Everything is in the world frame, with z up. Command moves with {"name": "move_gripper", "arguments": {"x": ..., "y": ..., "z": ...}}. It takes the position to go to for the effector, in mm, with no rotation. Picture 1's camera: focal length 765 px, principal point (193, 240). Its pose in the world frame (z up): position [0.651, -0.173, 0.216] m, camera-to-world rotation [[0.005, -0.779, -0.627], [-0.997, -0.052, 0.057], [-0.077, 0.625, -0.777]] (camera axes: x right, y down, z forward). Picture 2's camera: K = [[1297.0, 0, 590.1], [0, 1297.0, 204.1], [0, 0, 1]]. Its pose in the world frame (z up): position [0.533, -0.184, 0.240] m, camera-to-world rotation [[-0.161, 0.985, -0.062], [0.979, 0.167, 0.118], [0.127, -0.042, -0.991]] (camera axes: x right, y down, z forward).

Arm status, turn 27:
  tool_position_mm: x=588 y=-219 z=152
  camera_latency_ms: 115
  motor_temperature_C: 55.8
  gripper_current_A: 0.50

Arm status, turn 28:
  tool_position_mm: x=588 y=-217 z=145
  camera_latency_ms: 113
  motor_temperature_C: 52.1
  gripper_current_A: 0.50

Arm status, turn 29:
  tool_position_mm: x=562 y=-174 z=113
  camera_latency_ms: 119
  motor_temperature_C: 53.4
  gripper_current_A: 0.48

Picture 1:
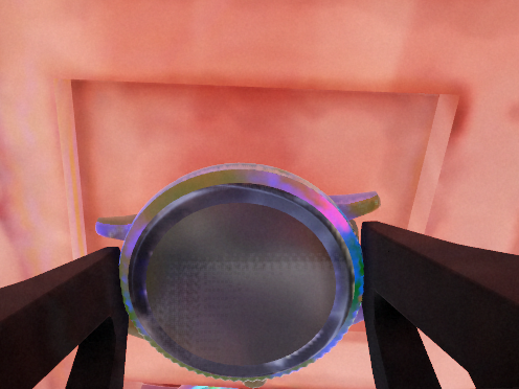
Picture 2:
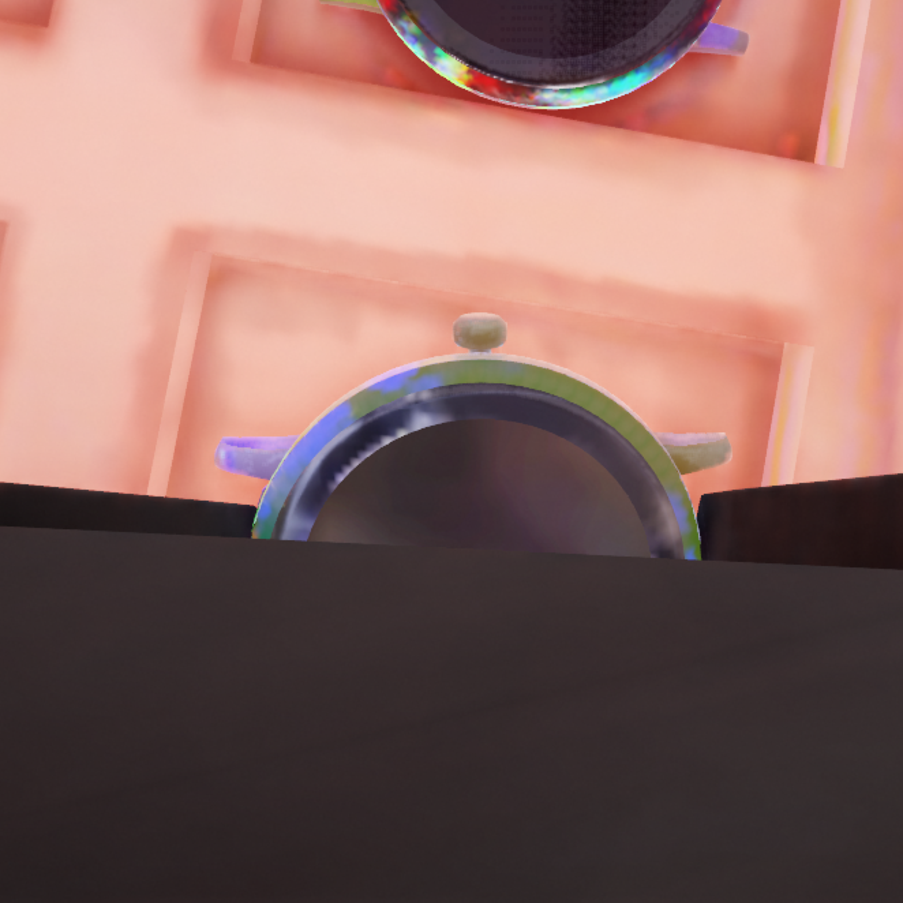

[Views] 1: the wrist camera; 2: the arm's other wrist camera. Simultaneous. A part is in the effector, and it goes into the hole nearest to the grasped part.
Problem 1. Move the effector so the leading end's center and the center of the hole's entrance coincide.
{"name": "move_gripper", "arguments": {"x": 566, "y": -174, "z": 106}}
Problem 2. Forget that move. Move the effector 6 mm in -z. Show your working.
Now at x=562 y=-174 z=113
Move by x=0 y=0 z=-6
x: 562 + 0 = 562
y: -174 + 0 = -174
z: 113 - 6 = 107
=> {"name": "move_gripper", "arguments": {"x": 562, "y": -174, "z": 107}}
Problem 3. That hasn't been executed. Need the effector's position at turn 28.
x=588 y=-217 z=145
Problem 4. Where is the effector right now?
x=562 y=-174 z=113
